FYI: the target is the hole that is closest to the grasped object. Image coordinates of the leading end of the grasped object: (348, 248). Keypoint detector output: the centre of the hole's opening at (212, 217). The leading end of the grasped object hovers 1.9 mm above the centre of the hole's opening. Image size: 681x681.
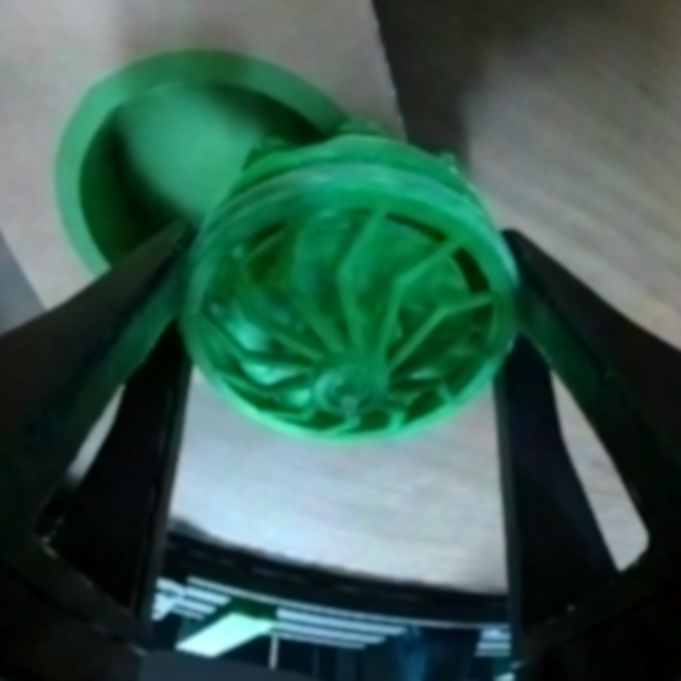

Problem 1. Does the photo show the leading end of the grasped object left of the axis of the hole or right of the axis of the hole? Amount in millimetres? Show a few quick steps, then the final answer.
Leading end at (348, 248), hole at (212, 217)
Gap along the axis ≈ 1.9 mm
Pushed straight in, it lands at (348, 242)
Its miss has a component of 138.9 px right
Scale that way ≈ 5.6 px/mm
Offset = 138.9 / 5.6 = 24.8 mm
Answer: right, 24.8 mm

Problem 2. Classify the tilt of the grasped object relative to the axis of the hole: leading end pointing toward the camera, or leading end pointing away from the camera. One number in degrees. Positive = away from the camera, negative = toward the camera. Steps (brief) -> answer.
Leading end at (348, 248)
30 mm back along its center line: (348, 366)
If it were straight, that would be at (348, 374)
The difference has a component of 8.1 px toward the camera
At about 5.0 px/mm, that's 8.1 / 5.0 = 1.6 mm
Its back end leans asin(1.6 / 30) = 3° that way, so its leading end points away from the camera
Answer: 3

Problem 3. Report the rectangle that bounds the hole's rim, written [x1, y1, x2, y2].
[78, 80, 358, 324]

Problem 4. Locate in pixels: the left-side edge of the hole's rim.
(76, 188)

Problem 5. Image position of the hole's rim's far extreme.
(202, 321)

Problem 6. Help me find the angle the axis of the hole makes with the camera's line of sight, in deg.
35°
